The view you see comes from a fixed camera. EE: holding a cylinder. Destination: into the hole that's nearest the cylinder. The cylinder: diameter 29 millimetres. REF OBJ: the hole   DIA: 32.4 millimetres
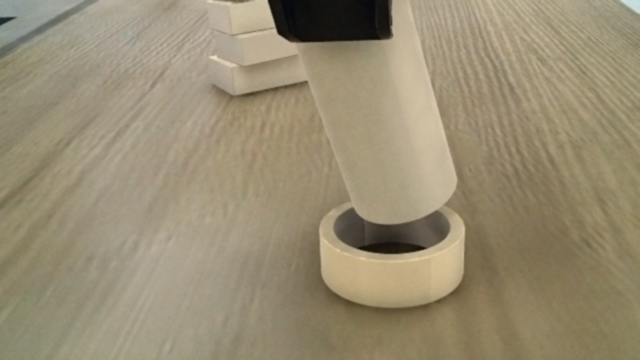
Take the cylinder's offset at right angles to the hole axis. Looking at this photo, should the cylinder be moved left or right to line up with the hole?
It should be moved left.
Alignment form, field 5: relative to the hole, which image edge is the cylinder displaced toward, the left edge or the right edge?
Right edge
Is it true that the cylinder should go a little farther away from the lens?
Yes
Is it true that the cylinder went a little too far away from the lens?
No
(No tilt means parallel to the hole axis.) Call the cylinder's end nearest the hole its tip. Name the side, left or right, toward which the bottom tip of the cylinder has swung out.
right
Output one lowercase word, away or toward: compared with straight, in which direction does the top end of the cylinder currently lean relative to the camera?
toward
